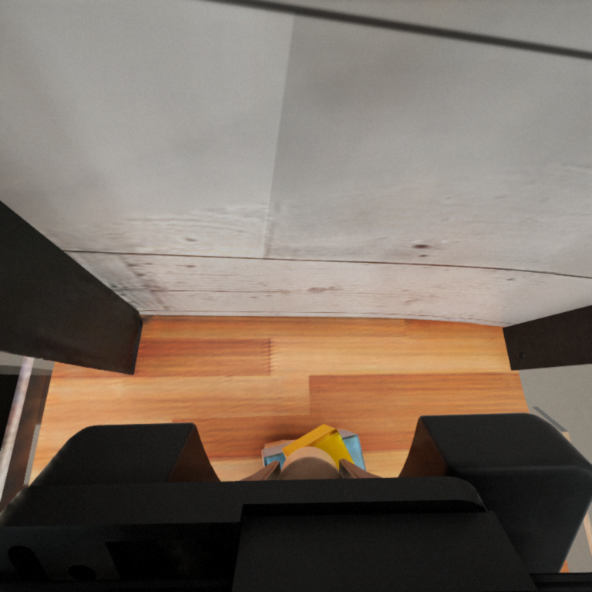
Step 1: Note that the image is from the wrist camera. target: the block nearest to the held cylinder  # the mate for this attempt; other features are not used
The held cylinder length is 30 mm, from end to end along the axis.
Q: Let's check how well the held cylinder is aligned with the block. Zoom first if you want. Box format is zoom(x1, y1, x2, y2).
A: zoom(200, 382, 410, 592)
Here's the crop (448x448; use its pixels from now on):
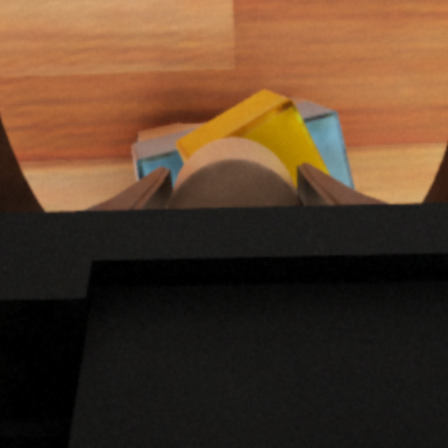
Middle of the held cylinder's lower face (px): (234, 206)
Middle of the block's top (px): (269, 187)
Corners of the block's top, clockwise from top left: (187, 161), (292, 97), (350, 212), (244, 285)
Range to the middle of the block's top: 18.6 cm
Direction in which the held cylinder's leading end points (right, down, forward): [0.04, 0.31, 0.95]
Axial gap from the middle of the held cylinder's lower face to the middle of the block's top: 5.2 mm
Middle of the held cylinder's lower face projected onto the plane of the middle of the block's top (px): (230, 200)
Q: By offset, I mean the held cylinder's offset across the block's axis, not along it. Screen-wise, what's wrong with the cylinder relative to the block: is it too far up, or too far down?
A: It's too far down on the screen.
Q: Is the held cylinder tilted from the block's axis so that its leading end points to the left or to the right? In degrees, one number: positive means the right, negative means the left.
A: 11.0
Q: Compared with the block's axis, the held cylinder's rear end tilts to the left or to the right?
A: Left
